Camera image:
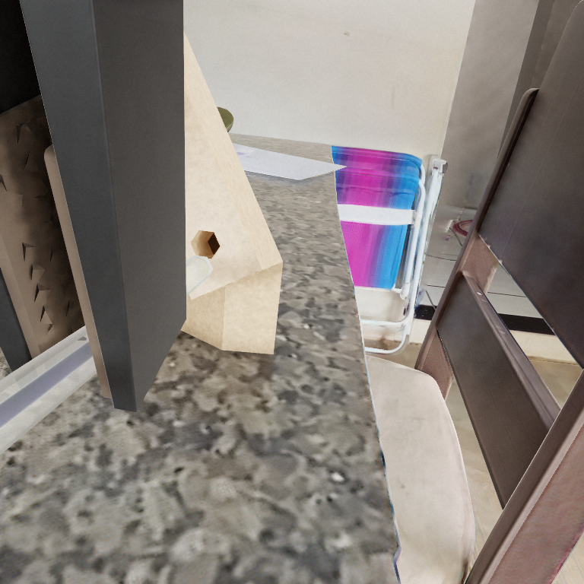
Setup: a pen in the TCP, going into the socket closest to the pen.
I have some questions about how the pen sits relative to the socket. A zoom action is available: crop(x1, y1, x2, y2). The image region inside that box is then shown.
crop(120, 180, 250, 310)
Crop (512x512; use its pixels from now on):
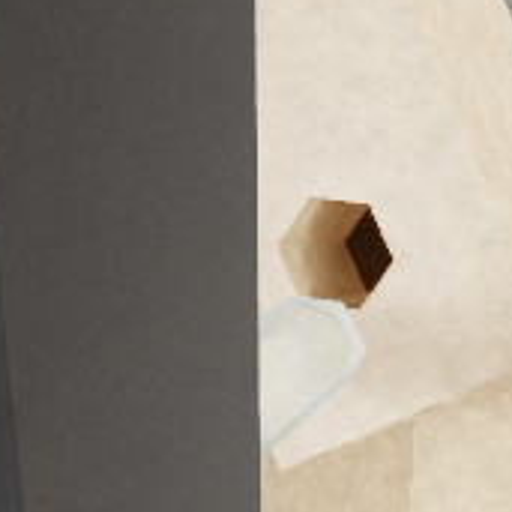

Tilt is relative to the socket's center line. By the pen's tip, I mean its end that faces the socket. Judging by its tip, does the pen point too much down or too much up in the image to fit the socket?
up

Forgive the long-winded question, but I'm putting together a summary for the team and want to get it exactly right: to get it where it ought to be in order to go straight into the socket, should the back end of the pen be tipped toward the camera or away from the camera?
Toward

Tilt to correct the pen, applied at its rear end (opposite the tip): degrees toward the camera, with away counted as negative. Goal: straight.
2.0°

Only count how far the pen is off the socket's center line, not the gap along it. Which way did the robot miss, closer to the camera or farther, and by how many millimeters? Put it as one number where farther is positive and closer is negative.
+2 mm

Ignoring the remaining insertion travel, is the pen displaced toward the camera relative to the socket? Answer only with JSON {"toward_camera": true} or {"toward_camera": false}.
{"toward_camera": false}

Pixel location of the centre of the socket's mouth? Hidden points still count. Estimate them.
x=334, y=253

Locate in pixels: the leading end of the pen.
x=316, y=343

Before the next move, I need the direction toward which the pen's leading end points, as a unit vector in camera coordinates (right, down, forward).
[0.13, -0.28, 0.95]

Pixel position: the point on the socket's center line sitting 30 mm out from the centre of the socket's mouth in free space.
x=192, y=265

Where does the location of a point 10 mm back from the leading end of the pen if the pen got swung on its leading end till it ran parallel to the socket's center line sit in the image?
x=274, y=352

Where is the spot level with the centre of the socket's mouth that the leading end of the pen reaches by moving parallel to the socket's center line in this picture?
x=325, y=341
